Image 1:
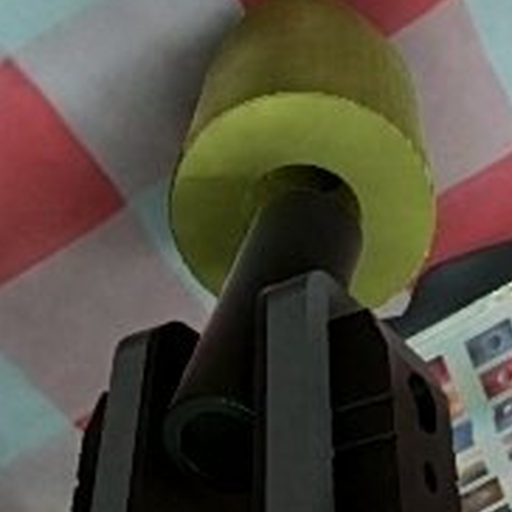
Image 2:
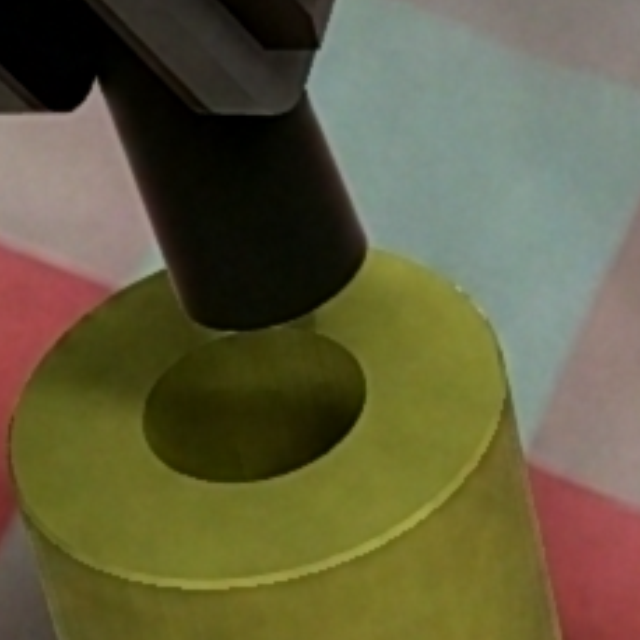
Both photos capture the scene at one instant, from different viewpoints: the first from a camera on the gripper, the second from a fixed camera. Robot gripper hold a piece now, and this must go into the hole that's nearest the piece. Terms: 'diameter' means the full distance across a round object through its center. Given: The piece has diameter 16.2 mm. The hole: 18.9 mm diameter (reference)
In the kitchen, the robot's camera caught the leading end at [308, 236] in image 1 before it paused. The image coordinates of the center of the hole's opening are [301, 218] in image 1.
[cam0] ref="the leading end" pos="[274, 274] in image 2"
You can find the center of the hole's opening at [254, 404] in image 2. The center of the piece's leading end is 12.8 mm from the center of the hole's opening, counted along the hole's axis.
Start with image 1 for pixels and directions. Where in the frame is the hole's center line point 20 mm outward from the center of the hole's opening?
[295, 286]
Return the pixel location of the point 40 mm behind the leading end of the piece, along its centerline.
[230, 425]
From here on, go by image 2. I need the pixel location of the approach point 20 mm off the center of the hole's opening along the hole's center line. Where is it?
[208, 221]
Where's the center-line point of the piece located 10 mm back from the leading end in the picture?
[235, 174]
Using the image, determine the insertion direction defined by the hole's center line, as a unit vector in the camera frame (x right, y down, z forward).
[0.15, 0.73, 0.66]
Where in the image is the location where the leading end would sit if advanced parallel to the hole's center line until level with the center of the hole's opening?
[302, 389]
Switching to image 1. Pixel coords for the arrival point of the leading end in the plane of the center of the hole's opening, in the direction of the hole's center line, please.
[311, 196]
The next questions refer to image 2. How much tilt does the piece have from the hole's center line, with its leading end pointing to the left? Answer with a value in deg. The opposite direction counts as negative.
-7
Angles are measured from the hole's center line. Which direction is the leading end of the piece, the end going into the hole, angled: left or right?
right
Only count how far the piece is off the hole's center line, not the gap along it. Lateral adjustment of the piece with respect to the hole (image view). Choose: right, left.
Left
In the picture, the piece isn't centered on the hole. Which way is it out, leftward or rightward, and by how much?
Rightward, 4 mm
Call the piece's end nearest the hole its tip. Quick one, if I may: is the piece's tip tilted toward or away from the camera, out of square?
Toward
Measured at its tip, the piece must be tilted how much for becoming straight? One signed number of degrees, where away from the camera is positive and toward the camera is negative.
+8°
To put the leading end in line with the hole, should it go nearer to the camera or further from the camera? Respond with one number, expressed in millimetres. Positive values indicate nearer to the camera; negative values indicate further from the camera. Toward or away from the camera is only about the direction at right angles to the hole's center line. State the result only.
0
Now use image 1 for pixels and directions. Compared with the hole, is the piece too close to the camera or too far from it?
Too close
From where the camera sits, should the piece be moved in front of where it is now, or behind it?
behind
